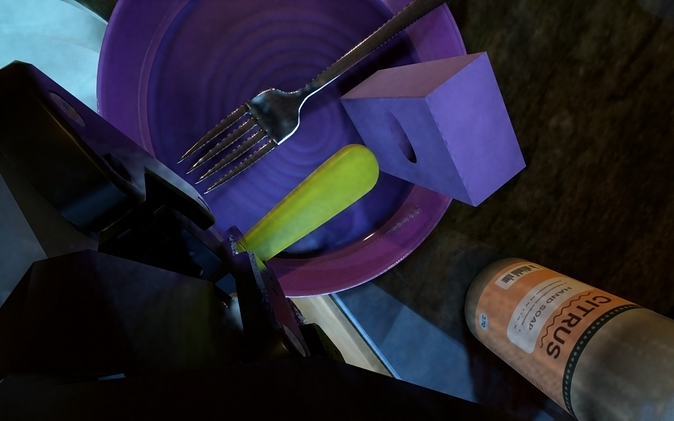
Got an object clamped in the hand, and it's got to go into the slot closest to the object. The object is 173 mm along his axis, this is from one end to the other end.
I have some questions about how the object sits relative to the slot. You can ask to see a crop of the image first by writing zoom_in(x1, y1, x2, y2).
zoom_in(200, 30, 470, 300)
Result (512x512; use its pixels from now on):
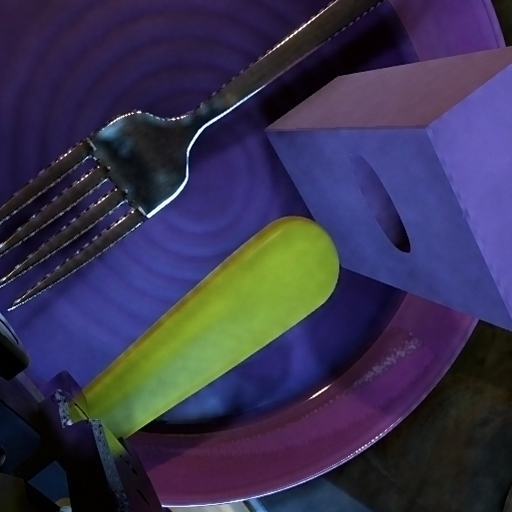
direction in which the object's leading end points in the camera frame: [0.78, -0.61, 0.11]
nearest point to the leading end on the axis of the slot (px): (334,239)
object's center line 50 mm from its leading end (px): (157,371)
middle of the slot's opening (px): (380,204)
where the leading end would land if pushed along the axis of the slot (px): (376,203)
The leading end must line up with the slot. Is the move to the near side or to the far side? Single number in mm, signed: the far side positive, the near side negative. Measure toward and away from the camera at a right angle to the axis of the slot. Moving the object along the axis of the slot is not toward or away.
-1.8
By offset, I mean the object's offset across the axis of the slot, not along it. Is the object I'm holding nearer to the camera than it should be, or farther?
It's farther than it should be.
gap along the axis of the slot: 13.7 mm
